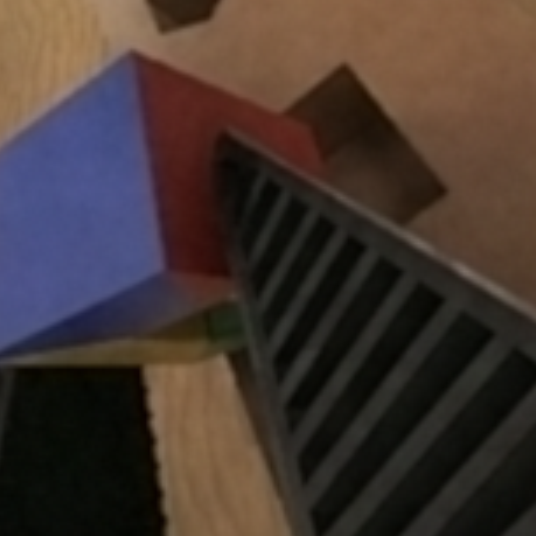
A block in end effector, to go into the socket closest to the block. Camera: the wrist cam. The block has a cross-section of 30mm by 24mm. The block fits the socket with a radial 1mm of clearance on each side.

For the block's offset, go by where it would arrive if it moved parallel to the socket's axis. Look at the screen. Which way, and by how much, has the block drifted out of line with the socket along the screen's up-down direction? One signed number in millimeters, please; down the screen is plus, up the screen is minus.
+11.5 mm
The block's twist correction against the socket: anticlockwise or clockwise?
The twist correction is anticlockwise.
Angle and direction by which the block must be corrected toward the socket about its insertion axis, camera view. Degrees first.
14° counterclockwise
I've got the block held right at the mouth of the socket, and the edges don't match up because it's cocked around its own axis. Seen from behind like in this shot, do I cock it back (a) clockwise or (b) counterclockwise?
b
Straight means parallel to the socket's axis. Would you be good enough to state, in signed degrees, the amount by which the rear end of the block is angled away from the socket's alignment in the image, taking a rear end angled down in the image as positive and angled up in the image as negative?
+6°
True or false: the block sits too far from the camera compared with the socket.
True
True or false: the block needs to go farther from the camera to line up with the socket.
False
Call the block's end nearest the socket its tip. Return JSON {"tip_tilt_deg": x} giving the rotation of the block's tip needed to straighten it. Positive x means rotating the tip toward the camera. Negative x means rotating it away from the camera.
{"tip_tilt_deg": -3}
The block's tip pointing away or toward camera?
toward
